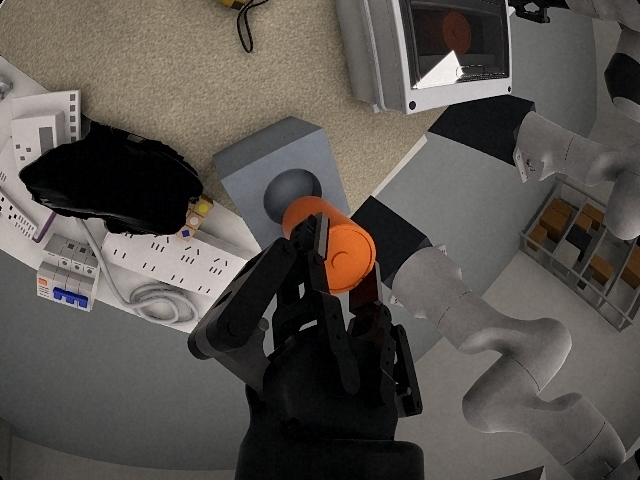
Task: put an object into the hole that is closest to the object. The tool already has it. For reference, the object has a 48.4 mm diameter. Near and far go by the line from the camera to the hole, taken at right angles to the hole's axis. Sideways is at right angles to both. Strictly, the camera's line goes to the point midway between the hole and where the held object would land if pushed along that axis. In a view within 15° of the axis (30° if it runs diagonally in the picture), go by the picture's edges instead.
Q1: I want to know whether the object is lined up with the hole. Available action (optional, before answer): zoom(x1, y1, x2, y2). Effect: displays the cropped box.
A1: zoom(190, 120, 410, 340)
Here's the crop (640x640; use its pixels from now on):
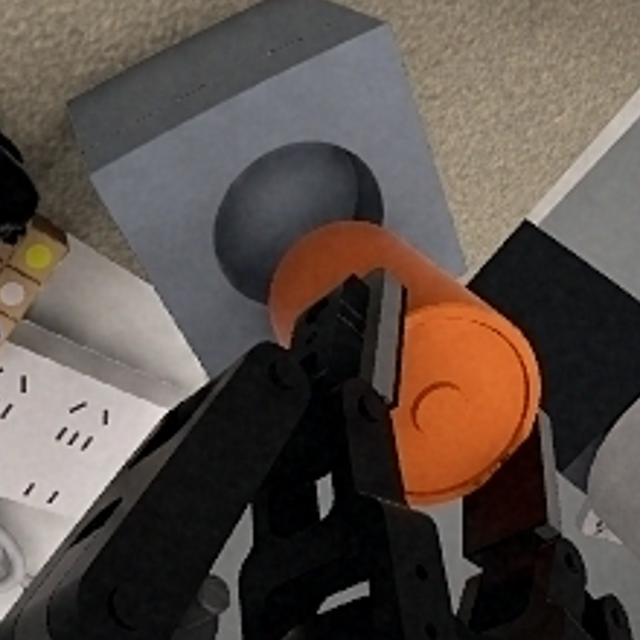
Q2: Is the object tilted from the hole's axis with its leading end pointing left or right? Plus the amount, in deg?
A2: 0°
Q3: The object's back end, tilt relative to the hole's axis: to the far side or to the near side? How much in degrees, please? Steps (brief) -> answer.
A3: Leading end at (347, 297)
50 mm back along its center line: (397, 358)
If it were straight, that would be at (423, 388)
The difference has a component of 34.8 px to the near side
At about 2.83 px/mm, that's 34.8 / 2.83 = 12.3 mm
Its back end leans asin(12.3 / 50) = 14° that way, so its leading end points to the far side
Answer: Near side, 14°
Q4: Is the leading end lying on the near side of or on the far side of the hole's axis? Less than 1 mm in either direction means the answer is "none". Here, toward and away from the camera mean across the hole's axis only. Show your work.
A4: Leading end at (347, 297), hole at (301, 227)
Gap along the axis ≈ 6.1 mm
Pushed straight in, it lands at (339, 288)
Its miss has a component of 71.0 px to the far side
Scale that way ≈ 2.75 px/mm
Offset = 71.0 / 2.75 = 25.8 mm
Answer: Far side
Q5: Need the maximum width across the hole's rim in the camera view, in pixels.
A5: 180 px
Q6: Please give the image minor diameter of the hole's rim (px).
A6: 152 px
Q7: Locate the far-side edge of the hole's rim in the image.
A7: (348, 283)
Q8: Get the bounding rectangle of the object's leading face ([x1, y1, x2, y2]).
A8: [268, 220, 421, 371]
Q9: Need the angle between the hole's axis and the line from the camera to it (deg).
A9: 31°
